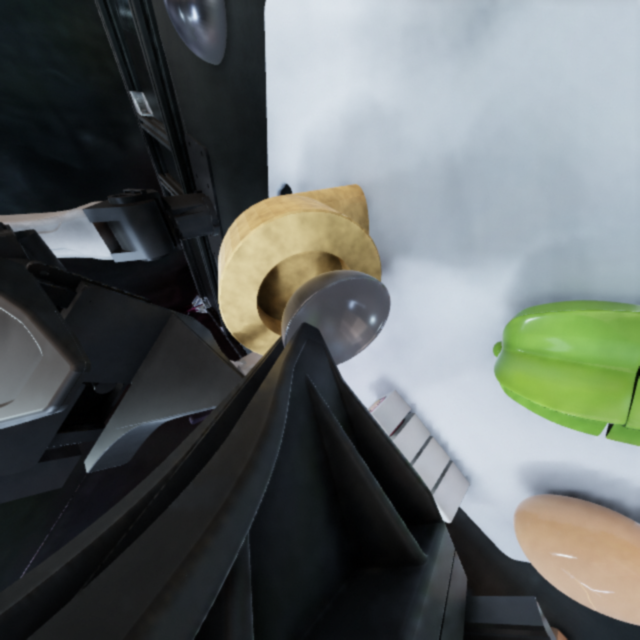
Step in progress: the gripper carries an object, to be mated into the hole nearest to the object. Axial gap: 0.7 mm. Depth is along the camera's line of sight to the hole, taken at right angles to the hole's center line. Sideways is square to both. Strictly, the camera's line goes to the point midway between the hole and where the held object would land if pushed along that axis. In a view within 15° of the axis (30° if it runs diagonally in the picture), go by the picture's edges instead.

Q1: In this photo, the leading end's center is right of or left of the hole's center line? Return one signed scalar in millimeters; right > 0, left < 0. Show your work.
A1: Leading end at (317, 296), hole at (309, 300)
Gap along the axis ≈ 0.7 mm
Pushed straight in, it lands at (316, 296)
Its miss has a component of 8.4 px right
Scale that way ≈ 1.93 px/mm
Offset = 8.4 / 1.93 = 4.4 mm
So: 4.4
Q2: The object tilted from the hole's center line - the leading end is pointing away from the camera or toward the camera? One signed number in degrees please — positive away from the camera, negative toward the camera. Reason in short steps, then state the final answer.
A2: If it were straight, the object would be seen about 37° from end-on
It's seen about 42° from end-on
Its rear end leans 42 - 37 = 5° away from the camera, so its leading end points toward the camera
So: -5
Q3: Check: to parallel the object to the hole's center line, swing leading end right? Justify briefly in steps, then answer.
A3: Leading end at (317, 296)
20 mm back along its center line: (334, 320)
If it were straight, that would be at (331, 319)
The difference has a component of 1.9 px right
At about 2.21 px/mm, that's 1.9 / 2.21 = 0.9 mm
Its rear end leans asin(0.9 / 20) = 3° that way, so its leading end points left
So: yes
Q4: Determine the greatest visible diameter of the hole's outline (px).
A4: 103 px
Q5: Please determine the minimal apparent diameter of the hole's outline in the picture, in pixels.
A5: 82 px
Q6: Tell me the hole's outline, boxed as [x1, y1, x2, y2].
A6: [256, 250, 355, 338]
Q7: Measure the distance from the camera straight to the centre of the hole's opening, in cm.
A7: 11.4 cm
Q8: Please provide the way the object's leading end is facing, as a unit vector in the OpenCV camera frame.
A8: [-0.41, -0.61, 0.67]
